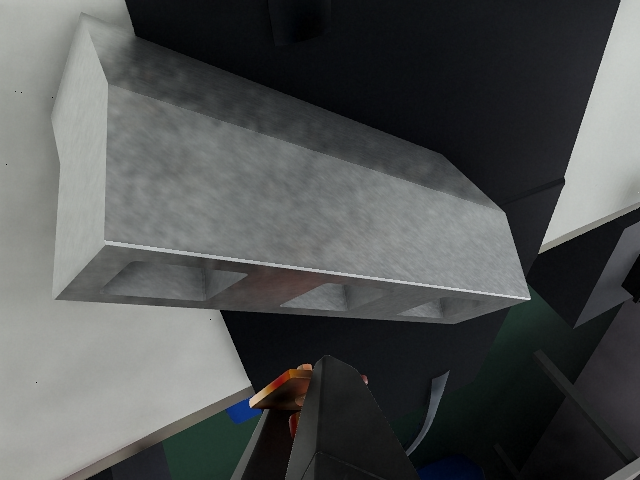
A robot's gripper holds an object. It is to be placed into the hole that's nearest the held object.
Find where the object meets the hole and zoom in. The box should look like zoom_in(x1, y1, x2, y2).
zoom_in(160, 160, 460, 460)
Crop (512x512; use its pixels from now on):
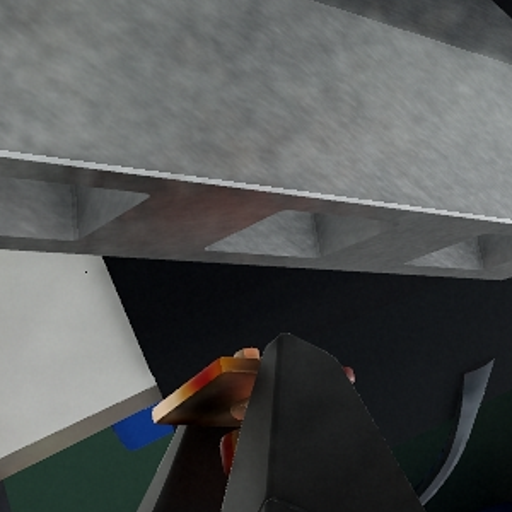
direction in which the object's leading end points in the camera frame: [-0.20, -0.79, 0.57]
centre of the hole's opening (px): (303, 236)
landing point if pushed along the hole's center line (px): (233, 246)
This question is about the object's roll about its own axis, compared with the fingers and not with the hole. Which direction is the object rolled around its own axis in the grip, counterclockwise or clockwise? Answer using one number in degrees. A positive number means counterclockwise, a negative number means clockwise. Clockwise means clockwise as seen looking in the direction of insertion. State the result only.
1
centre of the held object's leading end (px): (246, 353)
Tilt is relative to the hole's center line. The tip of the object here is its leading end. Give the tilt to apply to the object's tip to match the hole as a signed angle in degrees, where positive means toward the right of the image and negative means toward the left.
+4°
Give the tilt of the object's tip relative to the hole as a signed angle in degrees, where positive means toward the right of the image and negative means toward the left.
-4°
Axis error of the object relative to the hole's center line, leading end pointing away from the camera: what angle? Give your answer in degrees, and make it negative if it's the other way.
13
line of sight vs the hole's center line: 75°
